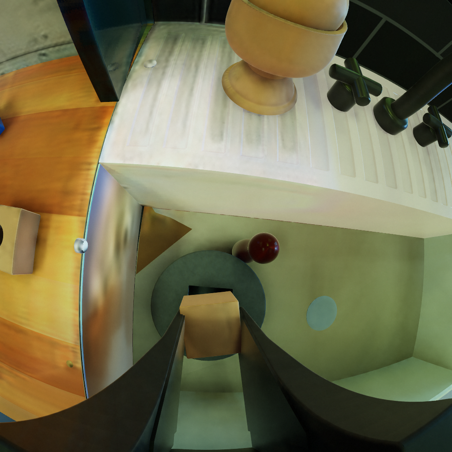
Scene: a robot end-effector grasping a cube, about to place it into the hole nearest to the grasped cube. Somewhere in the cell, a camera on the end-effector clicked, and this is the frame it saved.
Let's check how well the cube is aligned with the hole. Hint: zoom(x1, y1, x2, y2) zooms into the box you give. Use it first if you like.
zoom(170, 270, 270, 370)
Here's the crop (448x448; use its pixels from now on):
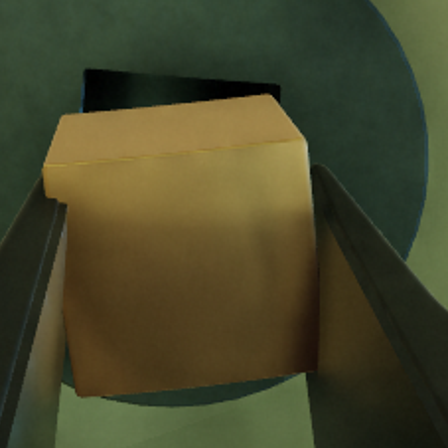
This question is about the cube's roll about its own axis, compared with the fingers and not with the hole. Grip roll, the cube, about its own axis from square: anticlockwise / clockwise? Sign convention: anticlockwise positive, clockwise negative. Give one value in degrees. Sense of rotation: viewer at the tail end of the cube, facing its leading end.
9
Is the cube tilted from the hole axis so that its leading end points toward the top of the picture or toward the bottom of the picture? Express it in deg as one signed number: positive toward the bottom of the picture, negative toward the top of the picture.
-2
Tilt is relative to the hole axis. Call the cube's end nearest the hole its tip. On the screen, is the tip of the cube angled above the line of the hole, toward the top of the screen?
Yes
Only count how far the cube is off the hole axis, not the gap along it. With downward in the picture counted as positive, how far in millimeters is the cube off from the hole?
+1.8 mm
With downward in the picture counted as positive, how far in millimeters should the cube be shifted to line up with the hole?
-1.8 mm
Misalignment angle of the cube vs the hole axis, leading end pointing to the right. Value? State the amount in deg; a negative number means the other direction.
1
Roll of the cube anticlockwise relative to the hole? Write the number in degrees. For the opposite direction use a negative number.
11
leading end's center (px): x=177, y=204
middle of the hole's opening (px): x=174, y=172
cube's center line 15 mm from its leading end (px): x=182, y=237
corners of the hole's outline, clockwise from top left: x=83, y=67, x=281, y=84, x=264, y=269, x=69, y=256
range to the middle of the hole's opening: 15.9 cm
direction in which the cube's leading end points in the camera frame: [-0.11, 0.11, 0.99]
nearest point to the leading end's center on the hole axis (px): x=179, y=192
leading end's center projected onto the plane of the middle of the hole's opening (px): x=173, y=183
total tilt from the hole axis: 2°
